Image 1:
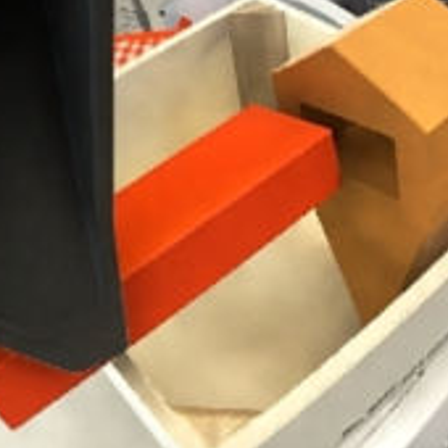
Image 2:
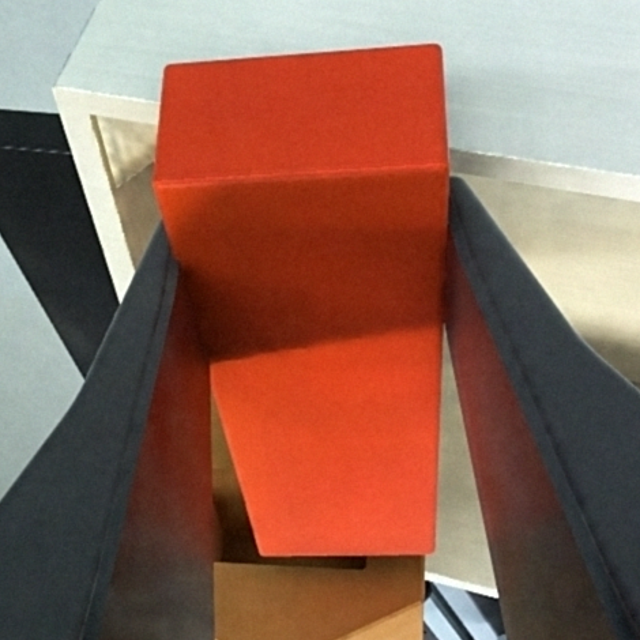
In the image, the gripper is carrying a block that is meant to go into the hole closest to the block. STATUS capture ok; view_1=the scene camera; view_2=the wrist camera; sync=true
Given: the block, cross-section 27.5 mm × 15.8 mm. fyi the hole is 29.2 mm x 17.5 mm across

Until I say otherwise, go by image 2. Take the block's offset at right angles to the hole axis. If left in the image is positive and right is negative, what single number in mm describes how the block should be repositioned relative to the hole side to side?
+11 mm

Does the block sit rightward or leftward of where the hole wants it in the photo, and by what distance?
Rightward, 11 mm

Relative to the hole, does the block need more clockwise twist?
Yes.

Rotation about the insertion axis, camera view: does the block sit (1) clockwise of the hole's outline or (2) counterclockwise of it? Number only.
2

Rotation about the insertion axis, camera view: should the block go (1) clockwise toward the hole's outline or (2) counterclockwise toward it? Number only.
1

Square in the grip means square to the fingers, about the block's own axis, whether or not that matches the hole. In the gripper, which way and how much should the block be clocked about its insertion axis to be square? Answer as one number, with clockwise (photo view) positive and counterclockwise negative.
-5°

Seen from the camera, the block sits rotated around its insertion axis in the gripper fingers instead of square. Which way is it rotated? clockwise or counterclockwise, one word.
clockwise

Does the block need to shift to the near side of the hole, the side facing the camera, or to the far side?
far

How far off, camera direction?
4 mm too close to the camera.
